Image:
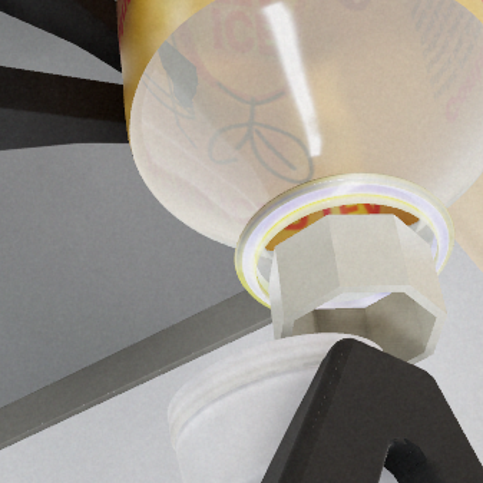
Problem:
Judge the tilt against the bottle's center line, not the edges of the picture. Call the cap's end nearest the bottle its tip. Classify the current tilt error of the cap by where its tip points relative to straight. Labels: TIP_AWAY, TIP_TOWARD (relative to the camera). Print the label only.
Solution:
TIP_TOWARD
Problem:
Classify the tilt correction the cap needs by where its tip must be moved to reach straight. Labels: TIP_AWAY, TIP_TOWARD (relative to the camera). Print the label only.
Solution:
TIP_AWAY
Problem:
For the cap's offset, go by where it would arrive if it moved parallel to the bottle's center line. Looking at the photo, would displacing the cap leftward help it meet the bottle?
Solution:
No
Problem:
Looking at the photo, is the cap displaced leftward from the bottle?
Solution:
Yes
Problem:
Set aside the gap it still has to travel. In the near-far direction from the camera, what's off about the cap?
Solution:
It's too far from the camera.
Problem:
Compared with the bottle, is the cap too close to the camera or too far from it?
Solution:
Too far
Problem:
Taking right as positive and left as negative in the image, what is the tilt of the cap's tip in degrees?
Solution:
-7°
